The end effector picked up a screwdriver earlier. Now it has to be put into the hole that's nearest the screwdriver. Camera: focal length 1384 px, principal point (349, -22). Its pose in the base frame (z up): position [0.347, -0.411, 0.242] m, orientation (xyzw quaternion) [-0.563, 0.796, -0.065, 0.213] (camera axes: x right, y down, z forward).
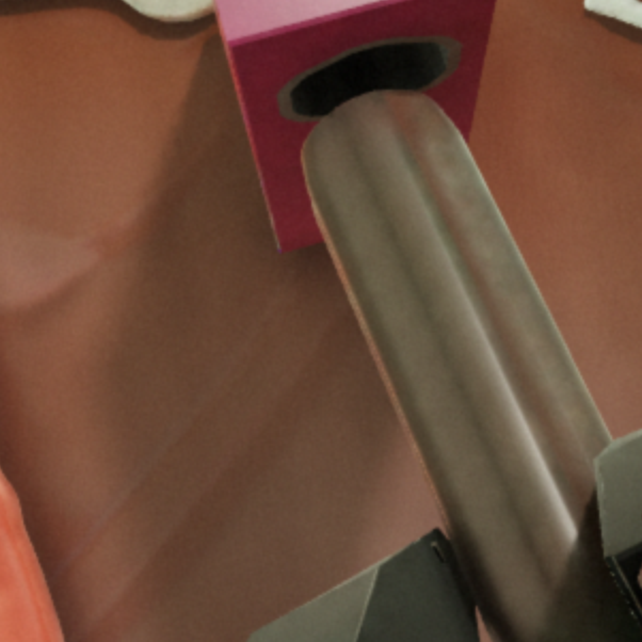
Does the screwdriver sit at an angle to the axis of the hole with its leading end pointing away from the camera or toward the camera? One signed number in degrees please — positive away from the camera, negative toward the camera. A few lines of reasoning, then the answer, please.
If it were straight, the screwdriver would be seen about 71° from end-on
It's seen about 56° from end-on
Its rear end leans 71 - 56 = 15° toward the camera, so its leading end points away from the camera
Final answer: 15
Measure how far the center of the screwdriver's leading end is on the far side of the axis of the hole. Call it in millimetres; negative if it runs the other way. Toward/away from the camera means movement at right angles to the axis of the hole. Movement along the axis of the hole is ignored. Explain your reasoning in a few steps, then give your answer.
Leading end at (362, 122), hole at (370, 80)
Gap along the axis ≈ 6.1 mm
Pushed straight in, it lands at (349, 78)
Its miss has a component of 8.1 px toward the camera
Scale that way ≈ 2.7 px/mm
Offset = 8.1 / 2.7 = 3.0 mm
Final answer: -3.0
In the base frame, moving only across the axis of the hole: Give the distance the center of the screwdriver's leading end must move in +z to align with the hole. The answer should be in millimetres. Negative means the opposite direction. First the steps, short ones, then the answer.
Move right ≈ 2.4 mm, along [0.00, -0.99, -0.17]
Move away from the camera ≈ 3.0 mm, along [0.00, 0.17, -0.99]
z: 2.4 × -0.17 + 3.0 × -0.99 = -3.4 mm
Final answer: -3.4
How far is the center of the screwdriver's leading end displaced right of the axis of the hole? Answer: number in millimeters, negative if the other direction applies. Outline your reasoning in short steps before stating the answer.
Leading end at (362, 122), hole at (370, 80)
Gap along the axis ≈ 6.1 mm
Pushed straight in, it lands at (349, 78)
Its miss has a component of 19.0 px left
Scale that way ≈ 7.8 px/mm
Offset = 19.0 / 7.8 = 2.4 mm
Final answer: -2.4
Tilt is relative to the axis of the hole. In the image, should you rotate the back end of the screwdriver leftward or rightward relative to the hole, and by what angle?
Leftward, 6°
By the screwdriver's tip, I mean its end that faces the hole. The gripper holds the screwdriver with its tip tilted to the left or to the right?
The tip is tilted to the left.
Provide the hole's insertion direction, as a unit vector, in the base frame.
[1.00, 0.00, 0.00]
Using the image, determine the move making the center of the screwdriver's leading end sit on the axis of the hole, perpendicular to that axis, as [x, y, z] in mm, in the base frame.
[0.0, -1.9, -3.3]
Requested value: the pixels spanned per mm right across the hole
7.7
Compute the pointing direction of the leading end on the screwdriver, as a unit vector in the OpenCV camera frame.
[-0.34, -0.69, 0.64]
